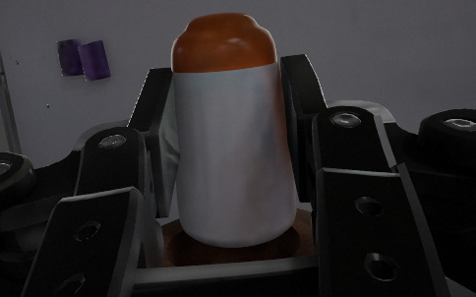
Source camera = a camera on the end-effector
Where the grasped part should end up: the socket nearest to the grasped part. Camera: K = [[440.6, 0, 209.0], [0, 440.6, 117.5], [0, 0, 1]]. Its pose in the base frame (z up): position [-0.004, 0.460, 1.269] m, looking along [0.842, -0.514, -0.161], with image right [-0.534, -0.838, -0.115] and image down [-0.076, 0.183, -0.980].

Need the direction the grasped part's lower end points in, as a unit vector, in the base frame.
[0.05, -0.01, -1.00]
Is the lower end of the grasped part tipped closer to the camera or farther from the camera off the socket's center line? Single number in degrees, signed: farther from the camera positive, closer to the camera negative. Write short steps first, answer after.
If it were straight, the grasped part would be seen about 67° from end-on
It's seen about 64° from end-on
Its rear end leans 67 - 64 = 3° closer to the camera, so its lower end points farther from the camera
Answer: 3
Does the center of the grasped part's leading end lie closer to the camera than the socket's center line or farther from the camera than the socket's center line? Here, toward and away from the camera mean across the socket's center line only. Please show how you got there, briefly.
Lower end at (238, 223), socket at (232, 241)
Gap along the axis ≈ 3.3 mm
Pushed straight in, it lands at (239, 234)
Its miss has a component of 6.8 px farther from the camera
Scale that way ≈ 1.49 px/mm
Offset = 6.8 / 1.49 = 4.6 mm
Answer: farther
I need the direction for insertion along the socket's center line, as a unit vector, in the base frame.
[0.00, 0.00, -1.00]
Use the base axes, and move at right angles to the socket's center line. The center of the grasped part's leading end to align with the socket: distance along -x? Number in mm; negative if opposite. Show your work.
Move right ≈ -2.3 mm, along [-0.55, -0.84, 0.00]
Move farther from the camera ≈ -4.6 mm, along [0.84, -0.55, 0.00]
x: -2.3 × -0.55 + -4.6 × 0.84 = -2.6 mm
Answer: 2.6
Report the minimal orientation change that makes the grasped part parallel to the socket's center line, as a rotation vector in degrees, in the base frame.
[1, 3, 0]
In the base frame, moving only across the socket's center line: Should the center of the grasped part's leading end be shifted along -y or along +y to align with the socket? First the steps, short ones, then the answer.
Move right ≈ -2.3 mm, along [-0.55, -0.84, 0.00]
Move farther from the camera ≈ -4.6 mm, along [0.84, -0.55, 0.00]
y: -2.3 × -0.84 + -4.6 × -0.55 = 4.5 mm
Answer: +y
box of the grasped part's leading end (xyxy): [184, 201, 293, 251]
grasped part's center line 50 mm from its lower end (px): (222, 53)
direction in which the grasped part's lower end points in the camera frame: [0.10, 0.97, 0.21]
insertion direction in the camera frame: [0.11, 0.98, 0.16]
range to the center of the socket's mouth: 13.1 cm
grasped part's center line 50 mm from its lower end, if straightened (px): (219, 53)
